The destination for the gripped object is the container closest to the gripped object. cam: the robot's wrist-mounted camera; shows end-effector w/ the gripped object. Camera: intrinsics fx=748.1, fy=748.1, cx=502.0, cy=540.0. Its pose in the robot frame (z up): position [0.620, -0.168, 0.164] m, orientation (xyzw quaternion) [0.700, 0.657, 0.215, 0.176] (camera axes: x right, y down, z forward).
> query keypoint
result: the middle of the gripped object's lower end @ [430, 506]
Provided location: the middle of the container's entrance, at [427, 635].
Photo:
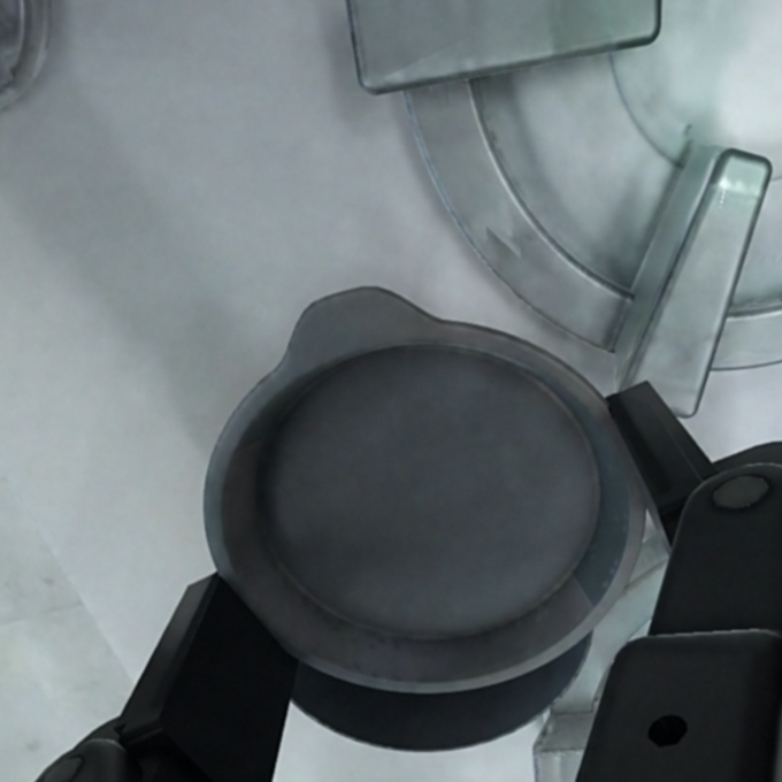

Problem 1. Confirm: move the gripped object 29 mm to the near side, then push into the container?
No. That move goes the wrong way. Swing the gripped object's rear end 2° to the near side, pivoting on its leading end. Move the gripped object 29 mm to the far side. Then push it straight in.

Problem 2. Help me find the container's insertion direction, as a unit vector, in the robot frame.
[0.00, 0.00, -1.00]

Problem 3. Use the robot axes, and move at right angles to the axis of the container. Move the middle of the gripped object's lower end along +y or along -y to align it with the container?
-y

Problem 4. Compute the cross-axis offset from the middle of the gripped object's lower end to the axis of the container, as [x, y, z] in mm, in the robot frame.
[28.9, -3.4, 0.0]

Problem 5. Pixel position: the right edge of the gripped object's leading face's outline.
[603, 510]

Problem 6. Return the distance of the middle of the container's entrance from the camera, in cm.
14.0 cm

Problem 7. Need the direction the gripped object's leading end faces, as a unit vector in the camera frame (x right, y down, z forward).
[-0.08, -0.56, 0.82]

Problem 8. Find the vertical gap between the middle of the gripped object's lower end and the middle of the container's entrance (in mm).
3

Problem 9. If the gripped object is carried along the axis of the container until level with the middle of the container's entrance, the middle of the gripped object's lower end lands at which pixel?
[431, 497]

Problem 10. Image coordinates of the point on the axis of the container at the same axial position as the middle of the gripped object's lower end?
[427, 645]

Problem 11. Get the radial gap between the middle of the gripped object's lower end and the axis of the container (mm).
29
